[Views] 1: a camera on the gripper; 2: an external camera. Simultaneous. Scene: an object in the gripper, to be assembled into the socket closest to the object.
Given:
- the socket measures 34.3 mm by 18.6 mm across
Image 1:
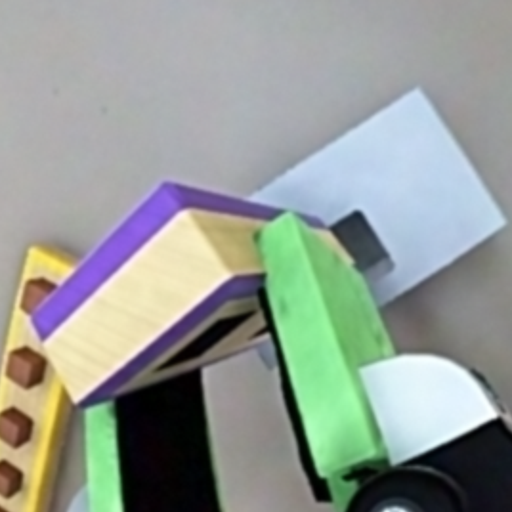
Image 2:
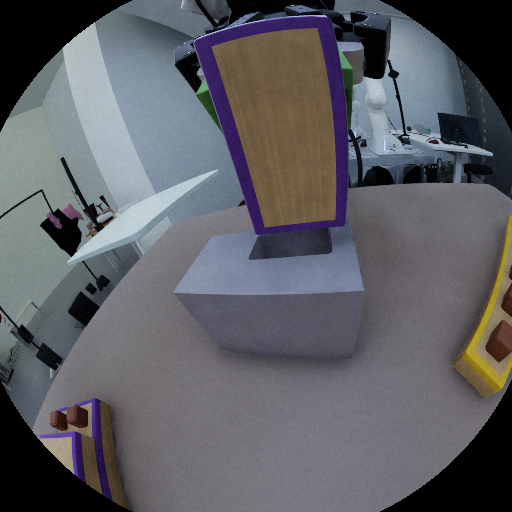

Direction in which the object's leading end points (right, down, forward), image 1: [0.34, 0.17, 0.92]
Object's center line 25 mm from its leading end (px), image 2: (290, 153)

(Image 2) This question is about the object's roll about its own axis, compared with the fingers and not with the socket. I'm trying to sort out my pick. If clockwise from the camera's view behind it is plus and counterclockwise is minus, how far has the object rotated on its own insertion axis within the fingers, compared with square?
-9°

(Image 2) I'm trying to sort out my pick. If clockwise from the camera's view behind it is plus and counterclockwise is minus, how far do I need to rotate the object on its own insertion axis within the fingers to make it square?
9°
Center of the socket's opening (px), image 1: (321, 272)
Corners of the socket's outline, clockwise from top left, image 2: (258, 235), (330, 227), (332, 253), (247, 260)
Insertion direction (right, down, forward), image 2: [0.30, 0.77, 0.56]
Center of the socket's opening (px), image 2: (290, 243)
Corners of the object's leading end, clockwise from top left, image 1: (222, 295), (317, 214), (359, 267), (259, 346)
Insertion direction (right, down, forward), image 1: [0.16, 0.09, 0.98]

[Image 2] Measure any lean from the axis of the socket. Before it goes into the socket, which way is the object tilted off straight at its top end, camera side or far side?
Camera side

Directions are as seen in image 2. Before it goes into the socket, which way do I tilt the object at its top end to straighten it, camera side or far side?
Far side
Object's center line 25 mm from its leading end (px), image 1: (243, 289)
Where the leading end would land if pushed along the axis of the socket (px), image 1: (295, 275)
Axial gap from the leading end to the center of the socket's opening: 12.6 mm

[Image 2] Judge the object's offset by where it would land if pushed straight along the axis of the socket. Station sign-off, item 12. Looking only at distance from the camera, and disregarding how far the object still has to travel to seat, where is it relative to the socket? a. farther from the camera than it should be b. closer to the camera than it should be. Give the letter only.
b

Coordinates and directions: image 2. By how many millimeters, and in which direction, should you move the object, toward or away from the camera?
4.2 mm away from the camera
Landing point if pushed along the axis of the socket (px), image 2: (304, 245)

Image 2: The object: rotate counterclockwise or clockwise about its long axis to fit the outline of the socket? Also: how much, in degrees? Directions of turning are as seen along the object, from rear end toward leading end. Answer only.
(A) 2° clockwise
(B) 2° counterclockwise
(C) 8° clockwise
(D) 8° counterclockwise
C

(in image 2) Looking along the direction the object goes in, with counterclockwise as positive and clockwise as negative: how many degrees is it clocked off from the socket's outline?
8°
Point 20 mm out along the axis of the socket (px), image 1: (313, 284)
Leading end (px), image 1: (288, 282)
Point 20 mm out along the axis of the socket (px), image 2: (279, 199)
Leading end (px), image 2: (299, 218)
